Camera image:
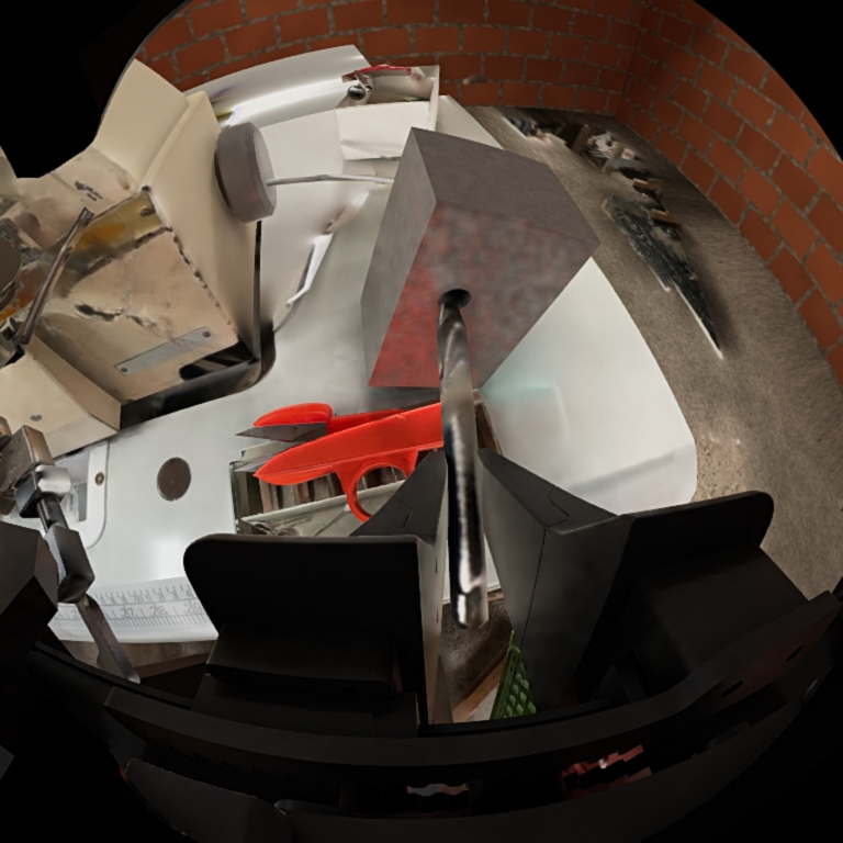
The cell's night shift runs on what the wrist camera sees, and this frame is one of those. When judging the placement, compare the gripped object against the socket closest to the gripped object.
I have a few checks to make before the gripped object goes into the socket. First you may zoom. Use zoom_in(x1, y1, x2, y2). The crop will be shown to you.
zoom_in(370, 260, 510, 400)
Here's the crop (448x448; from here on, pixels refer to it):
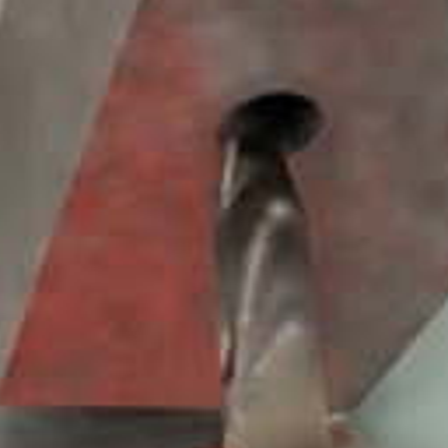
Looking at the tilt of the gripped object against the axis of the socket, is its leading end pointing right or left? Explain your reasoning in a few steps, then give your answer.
Leading end at (252, 148)
30 mm back along its center line: (273, 397)
If it were straight, that would be at (308, 389)
The difference has a component of 35.8 px left
At about 10.43 px/mm, that's 35.8 / 10.43 = 3.4 mm
Its tail end leans asin(3.4 / 30) = 7° that way, so its leading end points right
So: right
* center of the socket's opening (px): (273, 127)
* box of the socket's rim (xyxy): [223, 92, 322, 159]
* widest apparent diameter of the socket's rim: 101 px
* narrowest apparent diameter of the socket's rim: 64 px
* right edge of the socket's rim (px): (322, 115)
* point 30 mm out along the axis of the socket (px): (331, 362)
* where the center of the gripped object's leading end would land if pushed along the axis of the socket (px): (248, 132)
